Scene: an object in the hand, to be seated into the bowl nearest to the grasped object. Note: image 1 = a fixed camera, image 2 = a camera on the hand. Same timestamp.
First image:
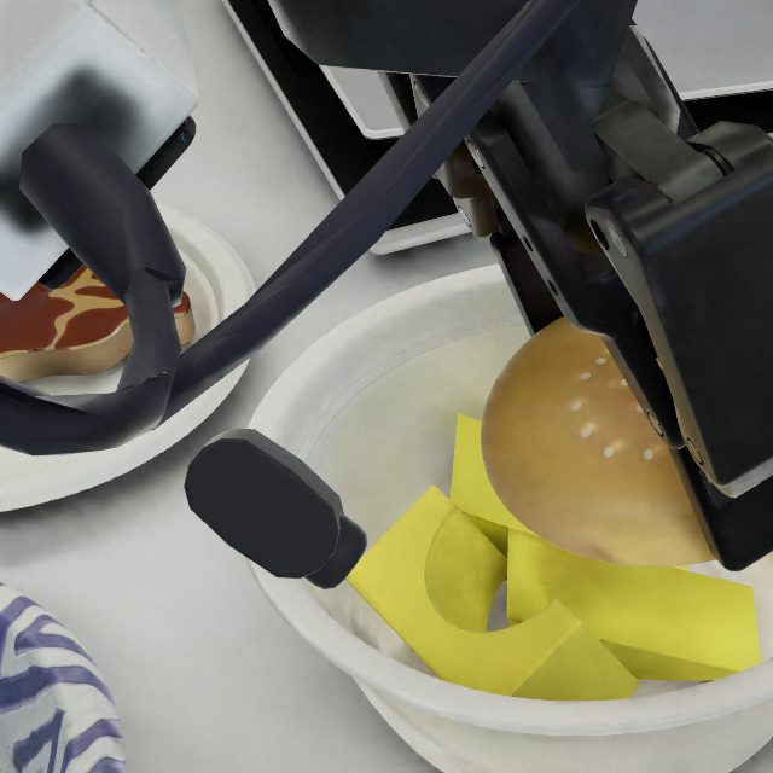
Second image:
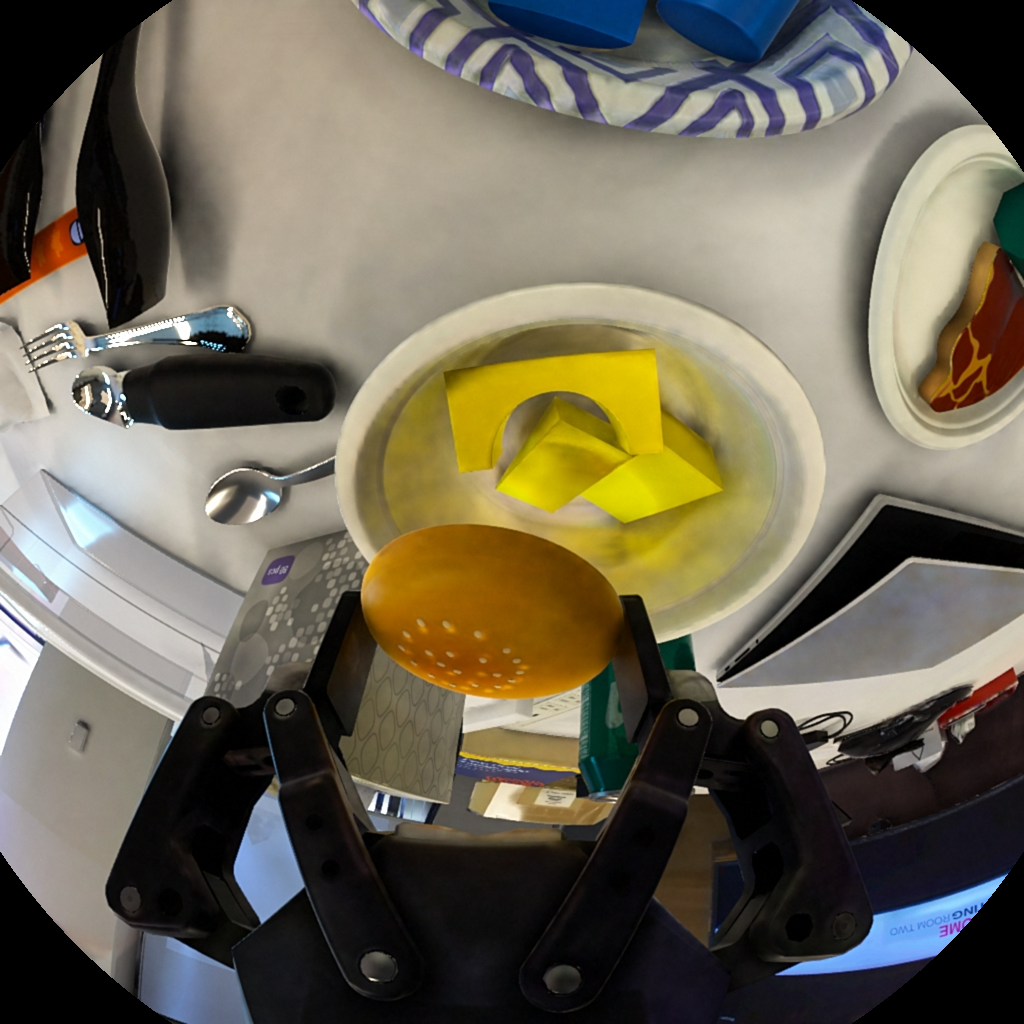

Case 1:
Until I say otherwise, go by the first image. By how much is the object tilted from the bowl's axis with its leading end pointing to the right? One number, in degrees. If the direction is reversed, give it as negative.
2.3
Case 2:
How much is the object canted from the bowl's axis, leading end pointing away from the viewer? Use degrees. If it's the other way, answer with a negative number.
1.5
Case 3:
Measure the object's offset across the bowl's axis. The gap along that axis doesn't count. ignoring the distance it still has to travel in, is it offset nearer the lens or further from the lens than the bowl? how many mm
nearer the lens, 18.6 mm
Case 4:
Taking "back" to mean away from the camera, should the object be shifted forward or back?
back
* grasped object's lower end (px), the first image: (662, 439)
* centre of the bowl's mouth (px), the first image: (575, 461)
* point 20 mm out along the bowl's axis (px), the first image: (574, 392)
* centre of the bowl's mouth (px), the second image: (582, 541)
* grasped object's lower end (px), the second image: (491, 613)
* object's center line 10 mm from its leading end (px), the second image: (487, 643)
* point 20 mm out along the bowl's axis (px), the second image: (582, 597)
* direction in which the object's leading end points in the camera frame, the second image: [0.10, -0.69, 0.72]
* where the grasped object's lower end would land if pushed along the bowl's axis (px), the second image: (500, 551)
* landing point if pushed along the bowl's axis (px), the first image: (660, 519)
